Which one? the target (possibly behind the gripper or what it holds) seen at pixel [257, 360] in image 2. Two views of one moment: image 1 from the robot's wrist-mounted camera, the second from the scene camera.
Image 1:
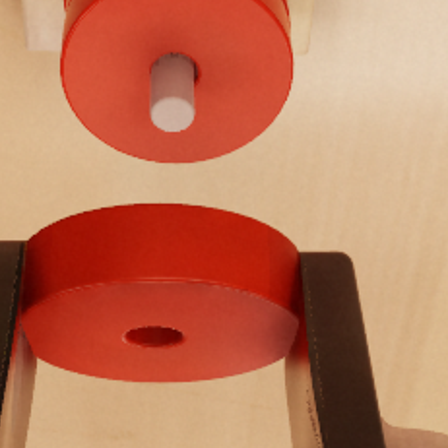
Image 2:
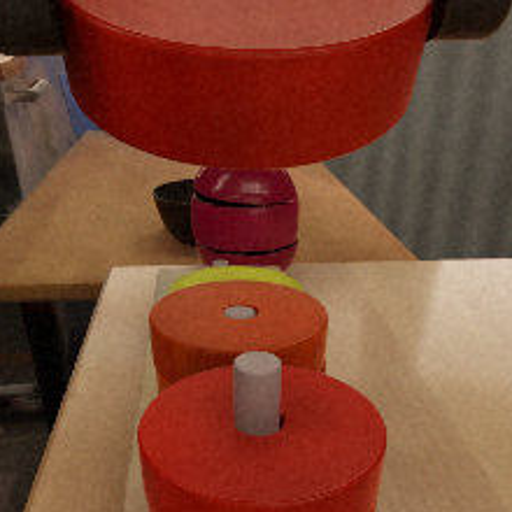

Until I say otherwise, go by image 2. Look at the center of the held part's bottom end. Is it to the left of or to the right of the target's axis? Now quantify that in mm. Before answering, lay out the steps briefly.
Leading end at [242, 74], target at [257, 360]
Gap along the axis ≈ 34.4 mm
Pushed straight on, it lands at [243, 354]
Its miss has a component of 14.3 px to the left
Scale that way ≈ 7.1 px/mm
Offset = 14.3 / 7.1 = 2.0 mm
Final answer: Left, 2.0 mm

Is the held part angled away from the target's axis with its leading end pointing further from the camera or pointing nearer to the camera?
Further

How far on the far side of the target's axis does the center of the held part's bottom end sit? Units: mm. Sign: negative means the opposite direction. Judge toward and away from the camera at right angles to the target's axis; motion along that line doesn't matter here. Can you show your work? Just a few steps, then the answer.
Image 2: leading end at [242, 74], target at [257, 360]
Image 1: leading end at [160, 264], target at [172, 115]
Let g be the gap along the axis, d the offset away from image 2's camera, and s the offset to the right in image 2
s ≈ -2.0 mm
In image 2 it looks 31.2 mm out along the axis: 0.88 g + 0.47 d + 0.01 s = 31.2
In image 1 it looks 19.4 mm out along the axis: 0.61 g - 0.79 d + 0.09 s = 19.4
Solving: g = 34.5 mm, d = 1.8 mm
Final answer: 1.8

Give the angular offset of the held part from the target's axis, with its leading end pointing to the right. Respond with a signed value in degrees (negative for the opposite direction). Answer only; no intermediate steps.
-2
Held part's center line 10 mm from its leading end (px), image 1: [159, 336]
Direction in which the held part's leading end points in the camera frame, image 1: [-0.01, -0.90, 0.43]
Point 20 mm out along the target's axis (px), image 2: [259, 213]
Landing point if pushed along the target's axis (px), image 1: [160, 105]

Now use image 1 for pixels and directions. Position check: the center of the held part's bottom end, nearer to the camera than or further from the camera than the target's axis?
Nearer

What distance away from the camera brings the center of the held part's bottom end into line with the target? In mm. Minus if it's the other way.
2.0

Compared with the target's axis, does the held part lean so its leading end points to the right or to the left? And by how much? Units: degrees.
Right, 1 deg
